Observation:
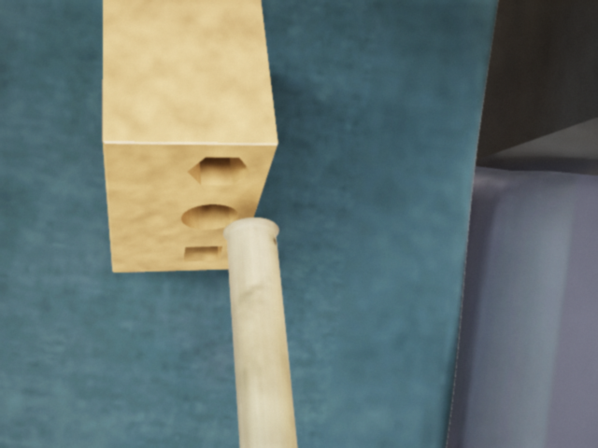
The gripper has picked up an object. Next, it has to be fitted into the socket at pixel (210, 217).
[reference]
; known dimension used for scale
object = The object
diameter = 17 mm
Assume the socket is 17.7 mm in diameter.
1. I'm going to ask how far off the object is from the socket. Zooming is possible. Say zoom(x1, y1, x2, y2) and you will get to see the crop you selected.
zoom(150, 130, 430, 410)
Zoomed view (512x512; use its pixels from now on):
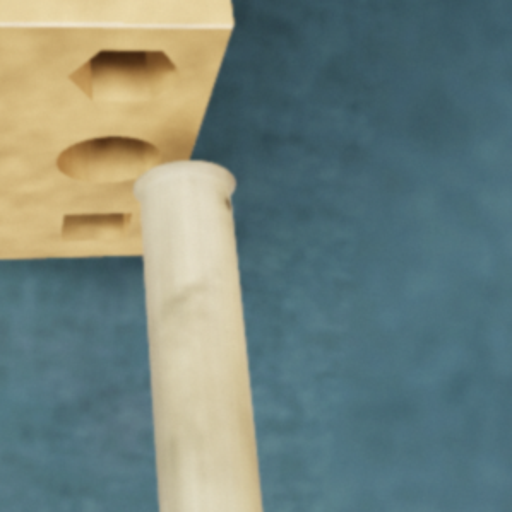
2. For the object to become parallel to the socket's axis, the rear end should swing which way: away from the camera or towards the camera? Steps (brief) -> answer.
Leading end at (184, 187)
30 mm back along its center line: (197, 353)
If it were straight, that would be at (200, 359)
The difference has a component of 6.1 px towards the camera
At about 1.93 px/mm, that's 6.1 / 1.93 = 3.2 mm
Its rear end leans asin(3.2 / 30) = 6° that way, so its leading end points away from the camera
So: Away
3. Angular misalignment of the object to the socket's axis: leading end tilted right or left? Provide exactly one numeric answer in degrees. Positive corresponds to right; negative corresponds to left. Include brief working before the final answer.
Leading end at (184, 187)
30 mm back along its center line: (197, 353)
If it were straight, that would be at (200, 359)
The difference has a component of 3.4 px left
At about 6.44 px/mm, that's 3.4 / 6.44 = 0.5 mm
Its rear end leans asin(0.5 / 30) = 1° that way, so its leading end points right
So: 1
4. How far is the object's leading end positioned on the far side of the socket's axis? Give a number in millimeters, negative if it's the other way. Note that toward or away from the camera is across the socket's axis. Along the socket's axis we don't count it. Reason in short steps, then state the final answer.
Leading end at (184, 187), socket at (109, 160)
Gap along the axis ≈ 7.1 mm
Pushed straight in, it lands at (180, 149)
Its miss has a component of 5.5 px towards the camera
Scale that way ≈ 2.61 px/mm
Offset = 5.5 / 2.61 = 2.1 mm
So: -2.1
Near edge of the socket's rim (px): (106, 136)
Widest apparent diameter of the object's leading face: 103 px
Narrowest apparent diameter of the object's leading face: 52 px
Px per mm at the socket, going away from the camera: 2.6
